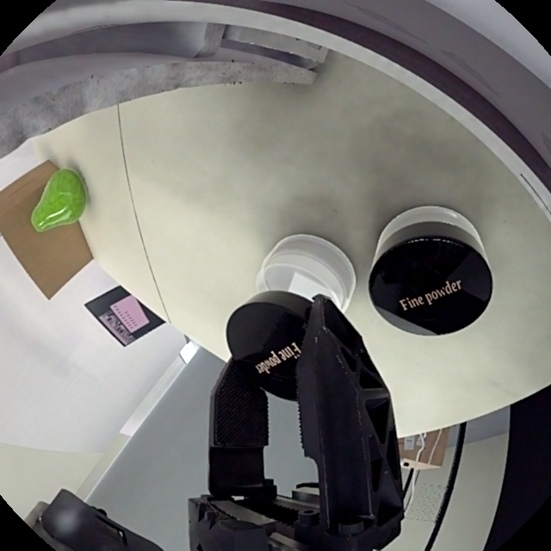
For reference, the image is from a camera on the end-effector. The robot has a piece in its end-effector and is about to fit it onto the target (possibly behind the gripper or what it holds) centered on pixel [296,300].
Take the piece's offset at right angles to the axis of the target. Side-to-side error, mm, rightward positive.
7.1 mm

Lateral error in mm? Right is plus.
7.1 mm

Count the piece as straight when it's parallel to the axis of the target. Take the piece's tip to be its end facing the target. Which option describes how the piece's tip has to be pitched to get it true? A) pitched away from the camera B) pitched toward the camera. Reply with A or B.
B

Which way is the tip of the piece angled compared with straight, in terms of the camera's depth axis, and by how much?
Away from the camera, 16°

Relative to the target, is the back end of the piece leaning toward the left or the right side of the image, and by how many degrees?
Toward the left side, 7 degrees

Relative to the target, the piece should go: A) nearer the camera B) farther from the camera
B

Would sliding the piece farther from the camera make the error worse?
No
